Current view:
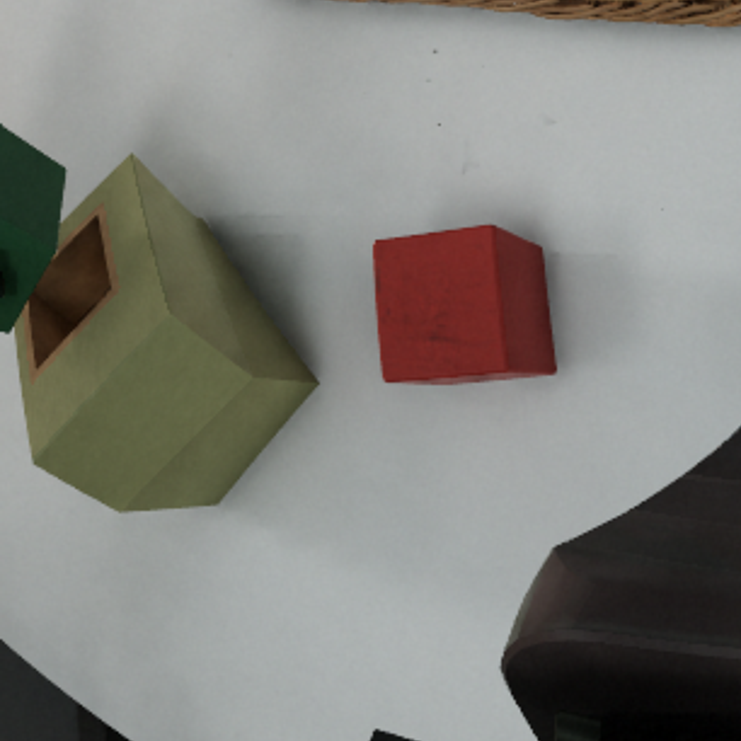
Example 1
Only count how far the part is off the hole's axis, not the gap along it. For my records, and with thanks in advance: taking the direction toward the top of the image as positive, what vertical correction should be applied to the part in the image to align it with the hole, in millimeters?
-4.1 mm
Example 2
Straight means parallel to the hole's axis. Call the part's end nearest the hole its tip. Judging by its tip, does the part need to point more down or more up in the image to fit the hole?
down
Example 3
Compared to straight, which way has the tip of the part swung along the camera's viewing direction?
Toward the camera
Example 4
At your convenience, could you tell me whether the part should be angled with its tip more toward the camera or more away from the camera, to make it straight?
Away
